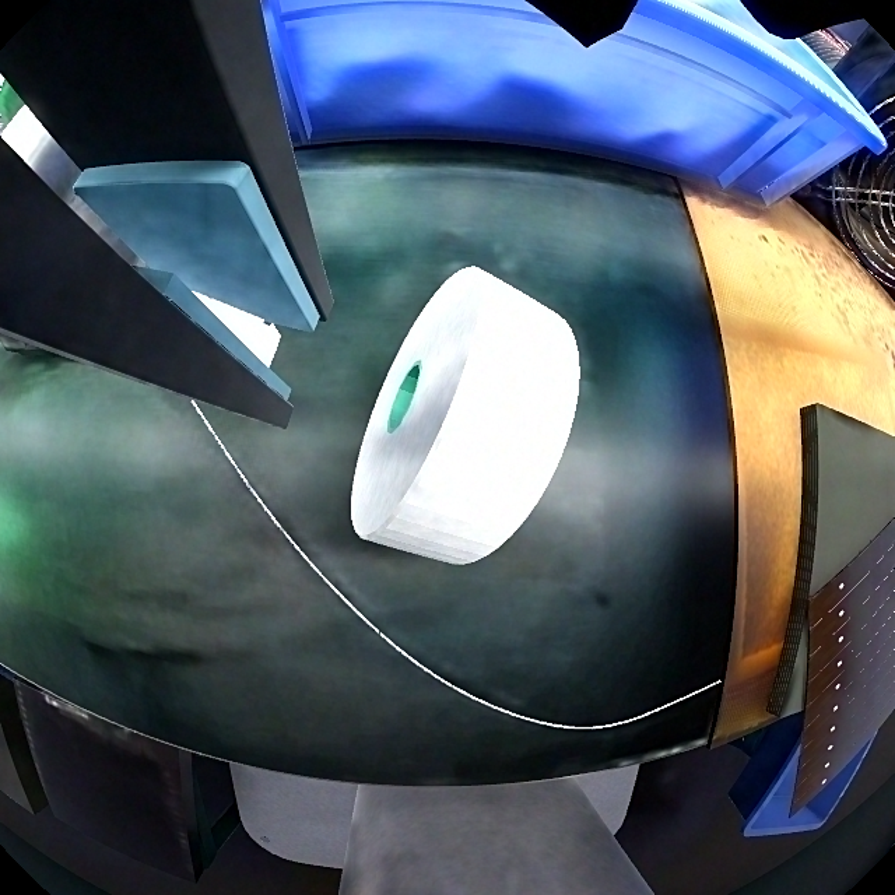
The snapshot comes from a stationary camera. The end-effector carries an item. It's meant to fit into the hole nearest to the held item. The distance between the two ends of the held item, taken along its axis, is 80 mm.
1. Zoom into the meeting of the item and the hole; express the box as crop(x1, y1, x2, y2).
crop(150, 260, 420, 530)
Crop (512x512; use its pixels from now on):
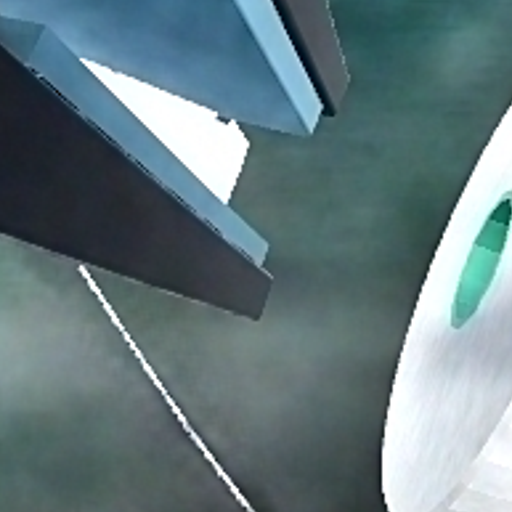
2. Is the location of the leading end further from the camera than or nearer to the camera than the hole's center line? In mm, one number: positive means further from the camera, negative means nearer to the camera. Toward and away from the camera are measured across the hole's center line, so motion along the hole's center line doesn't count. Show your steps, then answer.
Leading end at (231,185), hole at (482,258)
Gap along the axis ≈ 26.9 mm
Pushed straight in, it lands at (476,283)
Its miss has a component of 4.0 px nearer to the camera
Scale that way ≈ 2.13 px/mm
Offset = 4.0 / 2.13 = 1.9 mm
Answer: -1.9
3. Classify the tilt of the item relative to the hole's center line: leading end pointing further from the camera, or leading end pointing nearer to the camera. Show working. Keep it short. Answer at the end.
If it were straight, the item would be seen about 96° from end-on
It's seen about 87° from end-on
Its back end leans 96 - 87 = 9° nearer to the camera, so its leading end points further from the camera
Answer: Further
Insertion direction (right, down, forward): [0.87, 0.34, 0.36]
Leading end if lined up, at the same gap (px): (243,161)
